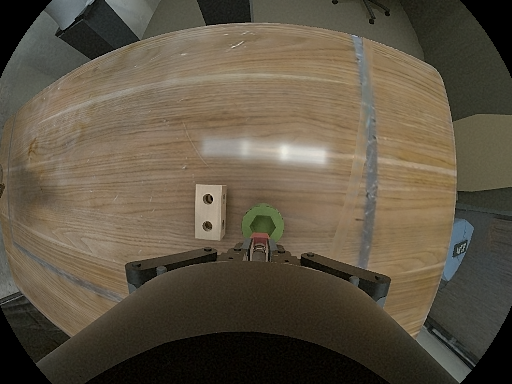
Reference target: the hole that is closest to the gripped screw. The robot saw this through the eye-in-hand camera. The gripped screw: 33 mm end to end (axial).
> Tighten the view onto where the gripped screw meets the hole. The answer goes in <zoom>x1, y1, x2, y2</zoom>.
<zoom>220, 160, 320, 260</zoom>
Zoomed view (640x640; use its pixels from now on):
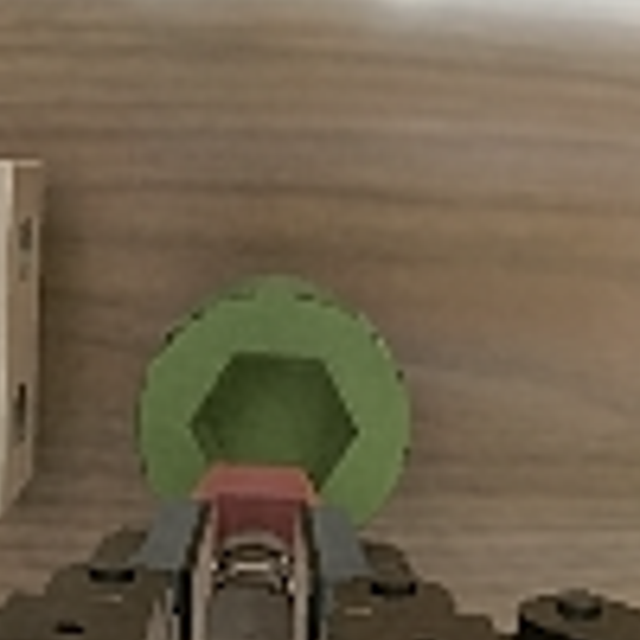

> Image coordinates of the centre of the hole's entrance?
(273, 429)

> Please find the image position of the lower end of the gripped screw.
(254, 534)

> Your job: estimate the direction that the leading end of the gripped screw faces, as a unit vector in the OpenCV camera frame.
[0.04, -0.13, 0.99]

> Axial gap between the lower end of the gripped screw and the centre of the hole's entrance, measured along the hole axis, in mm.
Unclear from nearly end-on: roughly 16 to 37 mm. A look from the side would help.

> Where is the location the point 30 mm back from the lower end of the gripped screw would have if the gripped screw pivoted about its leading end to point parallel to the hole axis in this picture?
(251, 604)

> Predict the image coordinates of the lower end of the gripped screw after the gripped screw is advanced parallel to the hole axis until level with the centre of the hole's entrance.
(256, 494)

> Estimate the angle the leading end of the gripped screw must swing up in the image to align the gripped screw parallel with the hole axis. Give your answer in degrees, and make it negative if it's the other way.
-5

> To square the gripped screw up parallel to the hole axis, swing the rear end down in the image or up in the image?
Up

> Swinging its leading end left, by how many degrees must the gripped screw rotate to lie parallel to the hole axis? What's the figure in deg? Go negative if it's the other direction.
0

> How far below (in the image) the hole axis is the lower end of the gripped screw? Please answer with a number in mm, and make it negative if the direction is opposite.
11.3

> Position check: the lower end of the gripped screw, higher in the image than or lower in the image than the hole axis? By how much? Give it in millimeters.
Lower, 11.3 mm

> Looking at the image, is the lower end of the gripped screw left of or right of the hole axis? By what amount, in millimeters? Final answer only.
Left, 2.8 mm

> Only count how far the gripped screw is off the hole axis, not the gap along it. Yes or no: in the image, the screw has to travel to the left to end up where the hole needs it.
No
